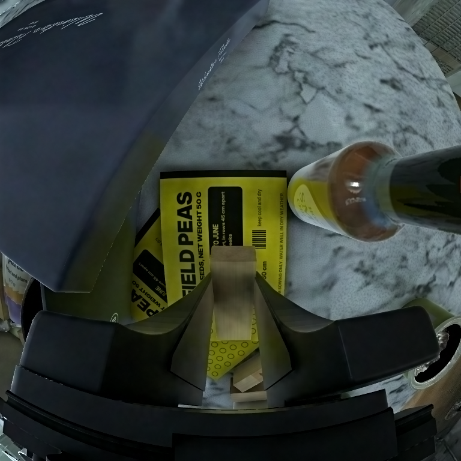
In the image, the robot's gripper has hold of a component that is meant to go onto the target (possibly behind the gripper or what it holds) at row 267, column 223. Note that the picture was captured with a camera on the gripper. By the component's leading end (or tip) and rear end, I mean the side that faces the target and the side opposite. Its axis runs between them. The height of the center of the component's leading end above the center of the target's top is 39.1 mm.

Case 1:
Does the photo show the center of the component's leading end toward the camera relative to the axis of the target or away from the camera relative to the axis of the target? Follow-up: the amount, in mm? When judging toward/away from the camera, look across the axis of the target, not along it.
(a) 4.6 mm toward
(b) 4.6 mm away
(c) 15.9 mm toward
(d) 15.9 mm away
b
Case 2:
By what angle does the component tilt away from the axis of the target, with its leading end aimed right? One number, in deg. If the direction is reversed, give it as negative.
-3
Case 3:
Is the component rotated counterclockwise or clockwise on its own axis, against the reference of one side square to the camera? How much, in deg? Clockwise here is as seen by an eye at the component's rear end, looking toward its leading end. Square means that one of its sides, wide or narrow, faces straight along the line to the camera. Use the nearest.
counterclockwise, 1 degree
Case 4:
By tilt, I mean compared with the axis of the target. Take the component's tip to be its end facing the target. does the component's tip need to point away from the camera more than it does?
yes
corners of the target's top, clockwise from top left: (159, 178), (286, 175), (281, 340), (171, 339)
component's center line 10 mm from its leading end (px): (233, 302)
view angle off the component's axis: 45 degrees
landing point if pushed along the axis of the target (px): (234, 273)
